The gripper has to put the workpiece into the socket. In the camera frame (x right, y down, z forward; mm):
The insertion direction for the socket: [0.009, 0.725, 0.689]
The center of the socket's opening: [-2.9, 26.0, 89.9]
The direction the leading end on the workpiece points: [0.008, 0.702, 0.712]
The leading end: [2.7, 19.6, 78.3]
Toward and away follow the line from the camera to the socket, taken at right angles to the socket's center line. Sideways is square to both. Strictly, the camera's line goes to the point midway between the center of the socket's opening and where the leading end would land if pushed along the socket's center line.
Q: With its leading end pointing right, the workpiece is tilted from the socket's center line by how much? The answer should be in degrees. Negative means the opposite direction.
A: 0

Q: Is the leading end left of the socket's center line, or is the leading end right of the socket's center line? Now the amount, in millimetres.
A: 5.7 mm right

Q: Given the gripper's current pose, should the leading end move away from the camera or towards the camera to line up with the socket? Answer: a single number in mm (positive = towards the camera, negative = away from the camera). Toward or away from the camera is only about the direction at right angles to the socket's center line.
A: -4.0

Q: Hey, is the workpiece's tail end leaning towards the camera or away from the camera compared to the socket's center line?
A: towards
